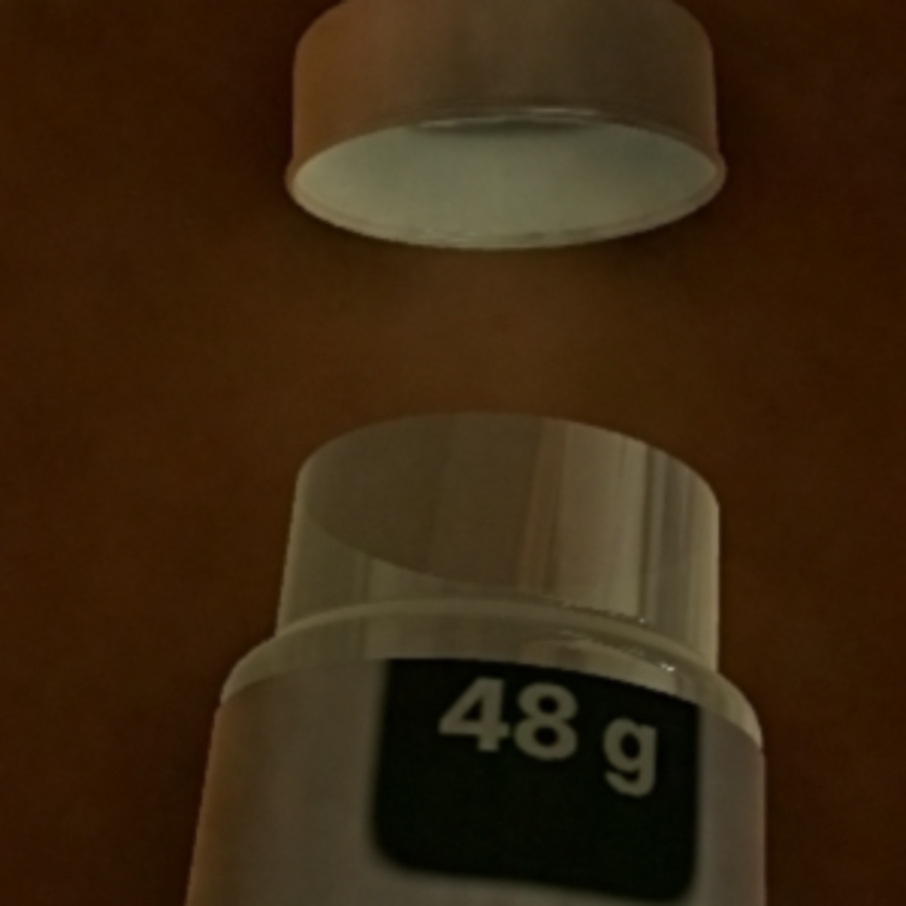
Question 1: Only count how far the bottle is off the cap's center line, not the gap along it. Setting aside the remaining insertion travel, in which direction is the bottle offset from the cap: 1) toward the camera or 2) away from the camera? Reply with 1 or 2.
1
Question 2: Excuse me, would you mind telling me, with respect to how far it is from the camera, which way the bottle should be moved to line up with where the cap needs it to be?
Farther from the camera
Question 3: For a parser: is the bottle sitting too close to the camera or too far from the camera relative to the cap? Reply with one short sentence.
It is too close to the camera.
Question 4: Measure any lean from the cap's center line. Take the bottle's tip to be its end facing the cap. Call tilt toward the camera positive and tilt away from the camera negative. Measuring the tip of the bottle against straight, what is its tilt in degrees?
-15.8°
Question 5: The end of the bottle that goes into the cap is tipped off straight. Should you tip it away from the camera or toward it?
toward
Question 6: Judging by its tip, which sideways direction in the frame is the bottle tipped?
Right
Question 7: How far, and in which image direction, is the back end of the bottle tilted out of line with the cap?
4.9° to the left
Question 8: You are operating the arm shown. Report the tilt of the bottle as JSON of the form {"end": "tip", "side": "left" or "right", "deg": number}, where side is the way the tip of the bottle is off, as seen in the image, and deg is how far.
{"end": "tip", "side": "right", "deg": 4.9}
